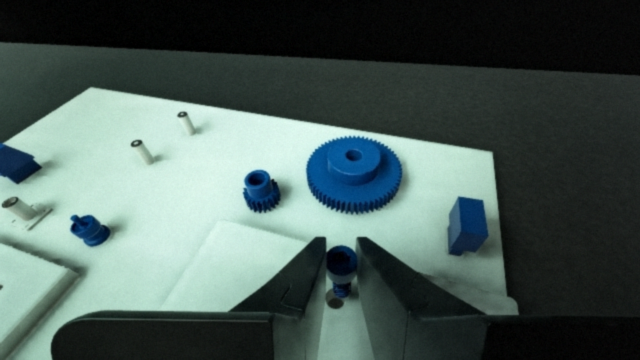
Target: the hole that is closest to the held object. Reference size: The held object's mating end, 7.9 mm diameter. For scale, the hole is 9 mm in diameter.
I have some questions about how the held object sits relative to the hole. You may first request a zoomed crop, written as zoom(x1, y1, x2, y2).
zoom(280, 230, 380, 330)
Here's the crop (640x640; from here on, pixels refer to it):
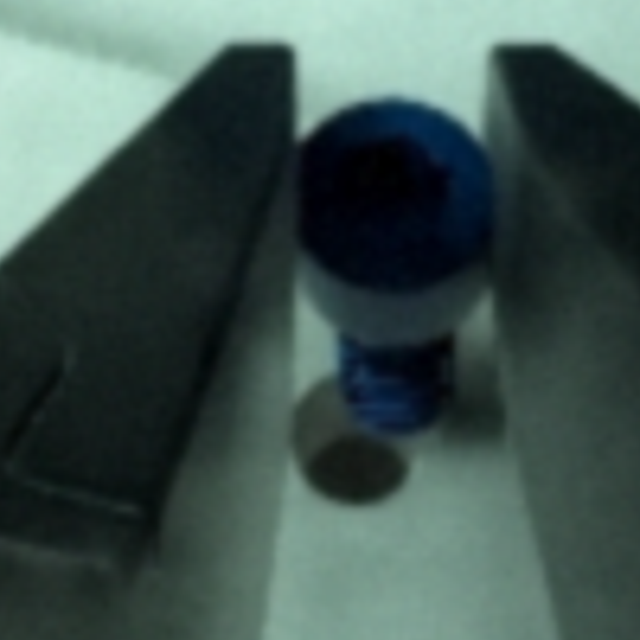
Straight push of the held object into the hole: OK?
Not yet. Move the held object 3 mm left and 2 mm toward the camera. Then guide it straight in.
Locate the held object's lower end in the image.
[396, 379]
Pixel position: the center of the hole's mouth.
[355, 435]
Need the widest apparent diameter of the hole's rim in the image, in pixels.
133 px
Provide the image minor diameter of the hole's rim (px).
127 px
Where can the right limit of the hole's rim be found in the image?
[420, 436]
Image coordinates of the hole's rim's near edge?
[355, 503]
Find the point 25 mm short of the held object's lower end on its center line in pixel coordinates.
[391, 212]
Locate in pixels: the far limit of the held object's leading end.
[395, 322]
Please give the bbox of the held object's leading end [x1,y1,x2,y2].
[339, 323, 454, 437]
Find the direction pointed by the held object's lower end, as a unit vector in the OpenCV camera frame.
[0.07, 0.68, 0.73]
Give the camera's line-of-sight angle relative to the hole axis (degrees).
18 degrees
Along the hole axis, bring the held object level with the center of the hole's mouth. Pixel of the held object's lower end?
[396, 400]
